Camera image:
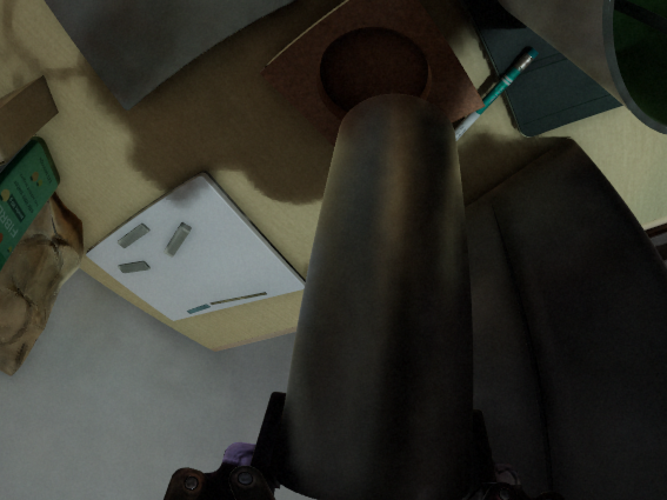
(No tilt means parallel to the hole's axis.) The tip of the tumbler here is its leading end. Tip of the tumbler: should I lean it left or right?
Left.
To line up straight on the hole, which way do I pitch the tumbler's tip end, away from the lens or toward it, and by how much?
Away from the lens, 13°
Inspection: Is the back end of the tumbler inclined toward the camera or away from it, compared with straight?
The back end is inclined 13° away from the camera.
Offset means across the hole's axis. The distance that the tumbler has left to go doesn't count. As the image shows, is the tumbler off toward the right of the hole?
Yes
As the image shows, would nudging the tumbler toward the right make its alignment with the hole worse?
Yes
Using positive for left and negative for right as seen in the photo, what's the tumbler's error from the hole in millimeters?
-14 mm
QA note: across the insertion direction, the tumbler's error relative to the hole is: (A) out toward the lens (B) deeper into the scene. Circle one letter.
B
